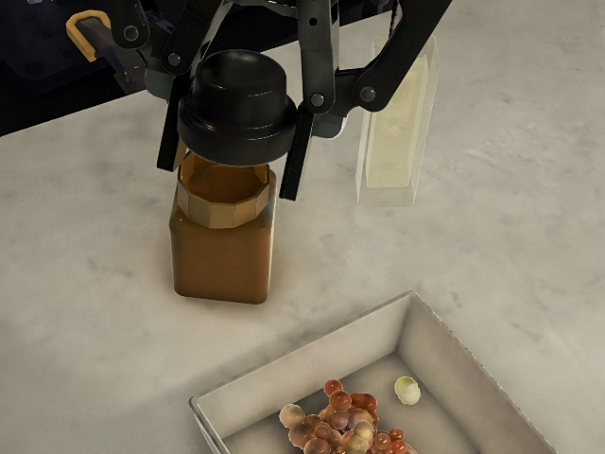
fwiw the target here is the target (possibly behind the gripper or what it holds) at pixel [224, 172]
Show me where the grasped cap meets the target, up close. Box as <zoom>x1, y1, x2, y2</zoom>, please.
<zoom>130, 60, 350, 280</zoom>
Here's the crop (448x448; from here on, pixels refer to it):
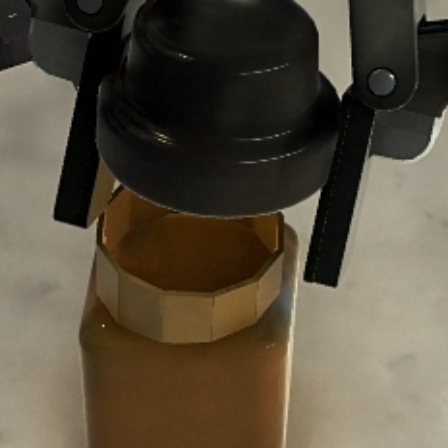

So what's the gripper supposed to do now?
Swing the grasped cap's back end 7° to the near side, pivoting on its bottom. Shift the grasped cap 4.4 mm left and 3.8 mm to the far side. Then guide it straight on.

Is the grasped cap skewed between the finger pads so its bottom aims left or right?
Right
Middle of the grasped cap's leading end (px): (216, 156)
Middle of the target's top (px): (191, 228)
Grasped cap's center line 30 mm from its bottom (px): (225, 25)
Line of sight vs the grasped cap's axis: 54°
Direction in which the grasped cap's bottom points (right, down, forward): [-0.09, 0.75, 0.65]
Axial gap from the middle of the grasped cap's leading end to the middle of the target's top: 24.1 mm
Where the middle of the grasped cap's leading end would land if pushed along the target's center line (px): (212, 242)
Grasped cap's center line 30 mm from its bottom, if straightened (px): (222, 37)
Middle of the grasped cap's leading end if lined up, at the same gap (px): (194, 141)
